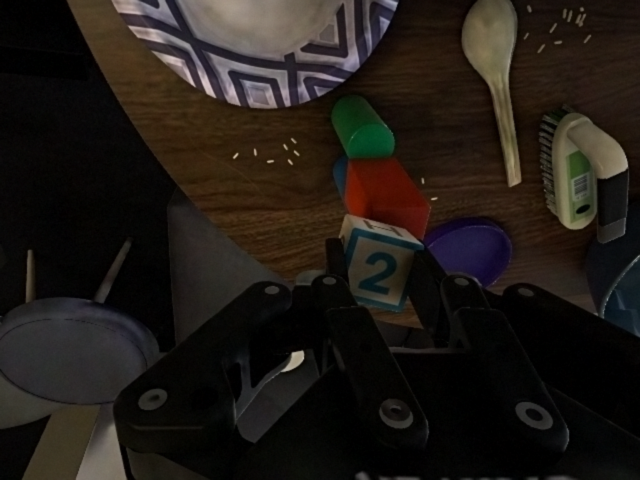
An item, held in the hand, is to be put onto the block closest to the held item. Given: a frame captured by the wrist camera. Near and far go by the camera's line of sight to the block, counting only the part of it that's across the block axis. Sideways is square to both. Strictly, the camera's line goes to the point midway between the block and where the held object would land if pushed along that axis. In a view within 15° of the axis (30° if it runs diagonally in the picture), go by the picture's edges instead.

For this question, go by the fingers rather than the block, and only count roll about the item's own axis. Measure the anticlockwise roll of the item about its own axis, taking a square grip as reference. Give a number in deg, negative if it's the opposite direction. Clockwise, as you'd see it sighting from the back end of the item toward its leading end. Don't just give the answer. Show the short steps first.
Across its leading end, its midline runs from (336, 243) to (396, 258)
Square in the fingers, that would run from (335, 250) to (398, 251)
So it's rolled about 13° clockwise
Final answer: -13
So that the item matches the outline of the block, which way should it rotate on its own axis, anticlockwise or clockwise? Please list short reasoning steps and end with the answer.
Across its leading end, its midline runs from (336, 243) to (396, 258)
Matched to the block, that would run from (335, 250) to (398, 251)
So it's rolled about 14° clockwise
Final answer: Anticlockwise
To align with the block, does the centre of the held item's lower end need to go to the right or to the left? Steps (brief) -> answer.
Leading end at (366, 250), block at (397, 233)
Gap along the axis ≈ 8.0 mm
Pushed straight on, it lands at (363, 241)
Its miss has a component of 34.8 px to the left
Scale that way ≈ 2.02 px/mm
Offset = 34.8 / 2.02 = 17.2 mm
Final answer: Right
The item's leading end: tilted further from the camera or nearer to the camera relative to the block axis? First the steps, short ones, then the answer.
If it were straight, the item would be seen about 40° from end-on
It's seen about 19° from end-on
Its back end leans 40 - 19 = 21° nearer to the camera, so its leading end points further from the camera
Final answer: Further
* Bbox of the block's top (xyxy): [365, 206, 432, 258]
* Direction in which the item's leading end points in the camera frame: [-0.04, -0.25, 0.97]
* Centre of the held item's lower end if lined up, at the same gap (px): (402, 242)
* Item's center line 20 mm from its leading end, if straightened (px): (377, 278)
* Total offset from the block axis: 17.8 mm
